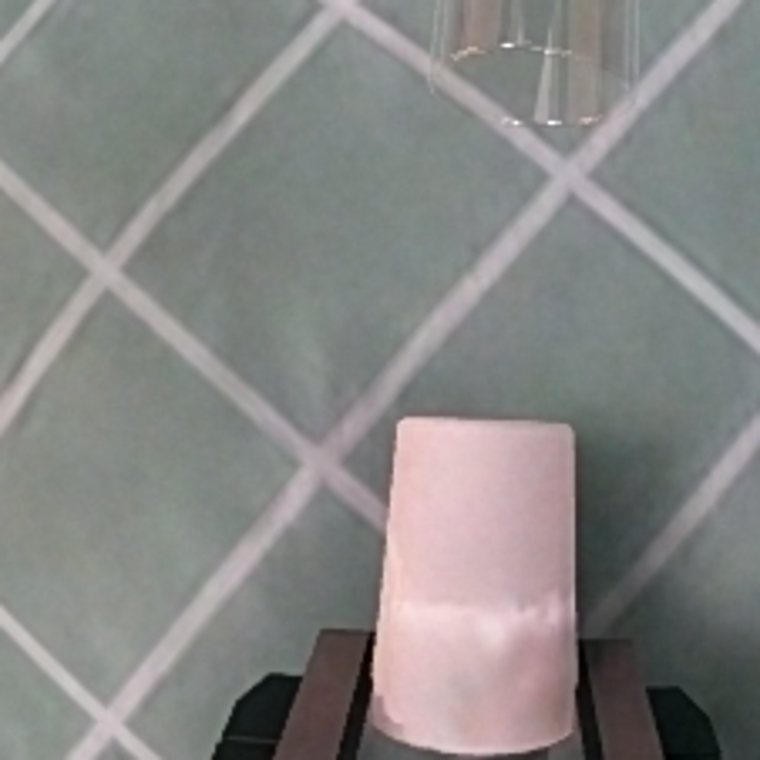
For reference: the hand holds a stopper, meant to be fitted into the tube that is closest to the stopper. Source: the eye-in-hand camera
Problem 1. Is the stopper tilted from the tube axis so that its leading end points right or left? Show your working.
Leading end at (485, 420)
20 mm back along its center line: (476, 637)
If it were straight, that would be at (465, 636)
The difference has a component of 11.4 px right
At about 10.8 px/mm, that's 11.4 / 10.8 = 1.1 mm
Its rear end leans asin(1.1 / 20) = 3° that way, so its leading end points left
=> Left

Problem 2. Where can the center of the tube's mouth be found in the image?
(532, 94)

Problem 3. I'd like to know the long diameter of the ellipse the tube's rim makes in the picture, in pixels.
191 px

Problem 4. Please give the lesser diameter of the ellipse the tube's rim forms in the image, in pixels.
72 px

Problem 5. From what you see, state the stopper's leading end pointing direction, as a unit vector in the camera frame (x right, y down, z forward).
[0.04, -1.00, -0.02]

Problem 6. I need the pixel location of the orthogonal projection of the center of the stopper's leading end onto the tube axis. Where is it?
(506, 422)

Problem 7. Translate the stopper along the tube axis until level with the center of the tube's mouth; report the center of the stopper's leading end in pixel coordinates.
(512, 93)
